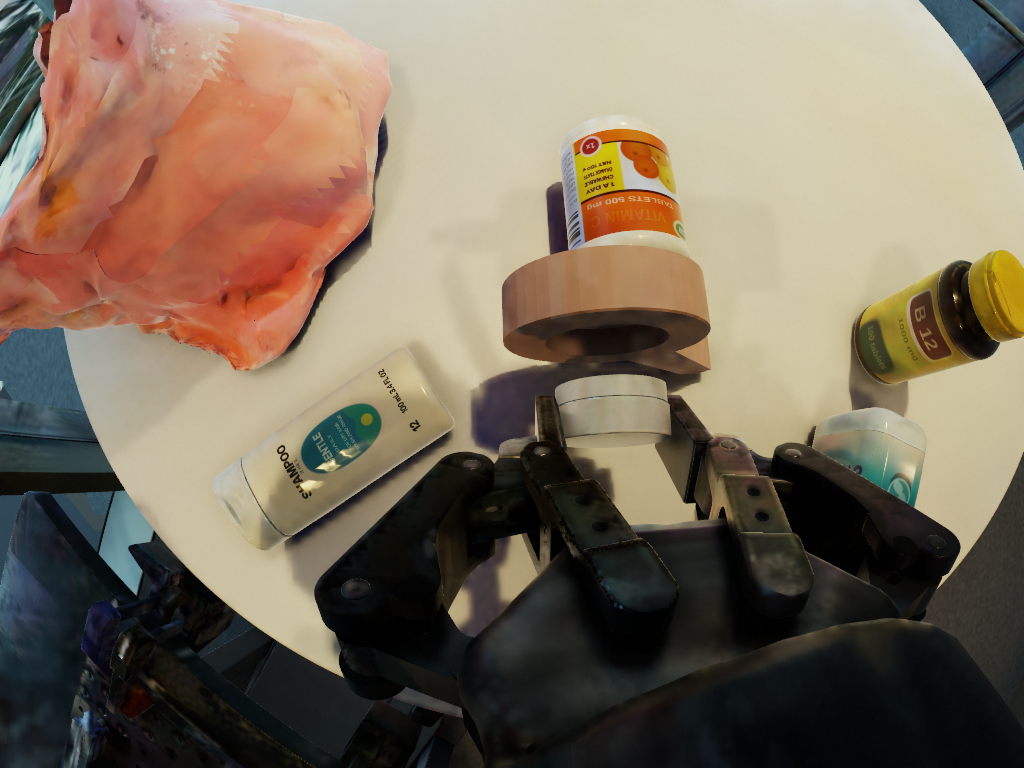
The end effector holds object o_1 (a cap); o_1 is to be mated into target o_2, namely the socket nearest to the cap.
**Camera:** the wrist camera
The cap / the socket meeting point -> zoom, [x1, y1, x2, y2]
[560, 280, 760, 480]
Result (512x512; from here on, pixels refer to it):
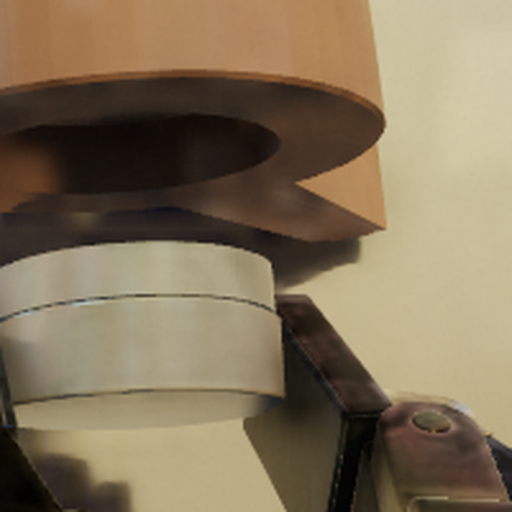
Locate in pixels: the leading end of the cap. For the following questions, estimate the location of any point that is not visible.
(129, 279)
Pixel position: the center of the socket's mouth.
(121, 158)
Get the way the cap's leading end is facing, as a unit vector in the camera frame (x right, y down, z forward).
[-0.01, -0.97, 0.24]
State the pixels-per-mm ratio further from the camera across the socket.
1.8
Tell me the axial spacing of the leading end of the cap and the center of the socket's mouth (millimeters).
16.4
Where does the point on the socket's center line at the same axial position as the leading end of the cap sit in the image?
(130, 279)
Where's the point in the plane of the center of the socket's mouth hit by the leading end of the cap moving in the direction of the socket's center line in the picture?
(120, 158)
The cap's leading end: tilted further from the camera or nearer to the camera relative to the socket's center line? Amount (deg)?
5° further
